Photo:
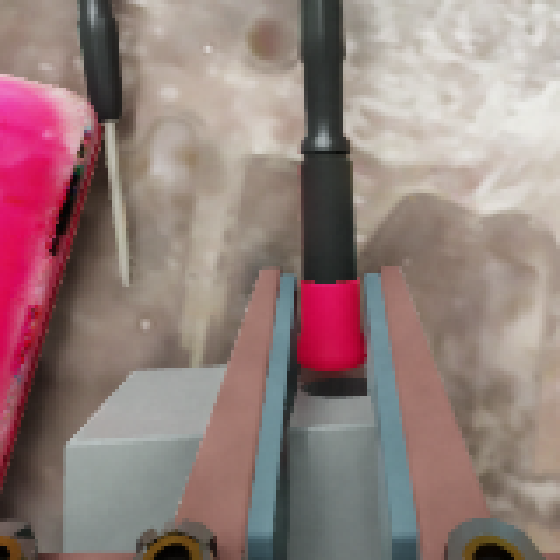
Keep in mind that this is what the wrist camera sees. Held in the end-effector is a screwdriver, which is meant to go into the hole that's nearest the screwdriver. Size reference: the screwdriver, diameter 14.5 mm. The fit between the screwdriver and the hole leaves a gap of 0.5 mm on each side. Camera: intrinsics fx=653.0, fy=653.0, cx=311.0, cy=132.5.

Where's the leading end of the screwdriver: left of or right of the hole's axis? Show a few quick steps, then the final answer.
Leading end at (332, 360), hole at (342, 386)
Gap along the axis ≈ 4.1 mm
Pushed straight in, it lands at (333, 381)
Its miss has a component of 8.4 px left
Scale that way ≈ 5.19 px/mm
Offset = 8.4 / 5.19 = 1.6 mm
Final answer: left
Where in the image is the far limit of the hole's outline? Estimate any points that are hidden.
(341, 377)
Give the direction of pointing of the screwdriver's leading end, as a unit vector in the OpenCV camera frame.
[0.03, 1.00, -0.07]
